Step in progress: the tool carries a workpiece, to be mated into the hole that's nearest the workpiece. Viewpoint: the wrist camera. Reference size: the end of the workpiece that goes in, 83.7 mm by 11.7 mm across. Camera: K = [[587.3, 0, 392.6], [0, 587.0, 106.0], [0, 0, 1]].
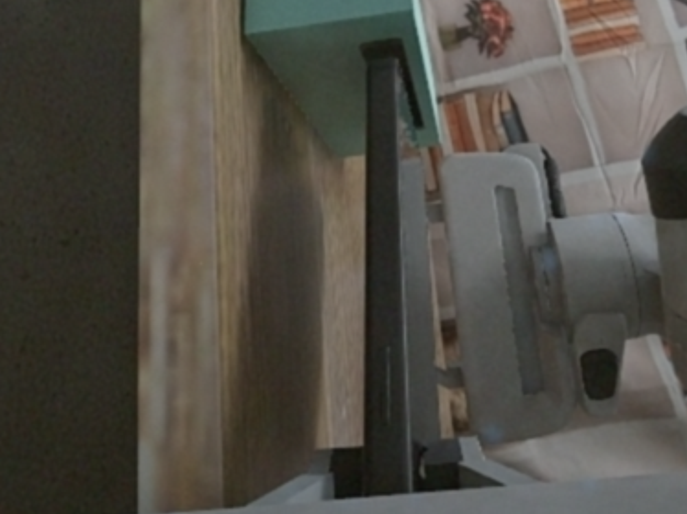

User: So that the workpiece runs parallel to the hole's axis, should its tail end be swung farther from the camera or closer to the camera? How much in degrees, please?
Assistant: Farther, 15 degrees

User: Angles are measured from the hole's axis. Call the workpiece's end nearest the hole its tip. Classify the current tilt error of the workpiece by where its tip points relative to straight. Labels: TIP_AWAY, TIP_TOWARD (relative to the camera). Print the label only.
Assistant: TIP_AWAY

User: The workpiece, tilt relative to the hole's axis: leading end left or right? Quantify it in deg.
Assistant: Right, 3 degrees

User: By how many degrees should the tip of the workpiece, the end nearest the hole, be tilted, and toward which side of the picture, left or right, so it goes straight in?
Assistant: 3° to the left

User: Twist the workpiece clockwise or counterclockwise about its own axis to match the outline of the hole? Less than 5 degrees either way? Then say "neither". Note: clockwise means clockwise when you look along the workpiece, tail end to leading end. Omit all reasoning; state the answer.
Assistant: neither

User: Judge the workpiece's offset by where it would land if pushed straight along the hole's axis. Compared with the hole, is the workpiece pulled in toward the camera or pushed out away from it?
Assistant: Pulled in

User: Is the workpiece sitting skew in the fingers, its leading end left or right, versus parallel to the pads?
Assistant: Right
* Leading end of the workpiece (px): [398, 114]
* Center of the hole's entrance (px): [397, 93]
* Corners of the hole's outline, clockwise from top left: [361, 48], [401, 42], [423, 126], [394, 130]
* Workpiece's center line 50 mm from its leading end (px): [402, 222]
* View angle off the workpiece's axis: 53 degrees
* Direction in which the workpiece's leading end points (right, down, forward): [-0.02, -0.79, 0.61]
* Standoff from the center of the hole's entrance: 10.8 mm
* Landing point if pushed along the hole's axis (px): [396, 90]
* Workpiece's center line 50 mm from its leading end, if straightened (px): [409, 233]
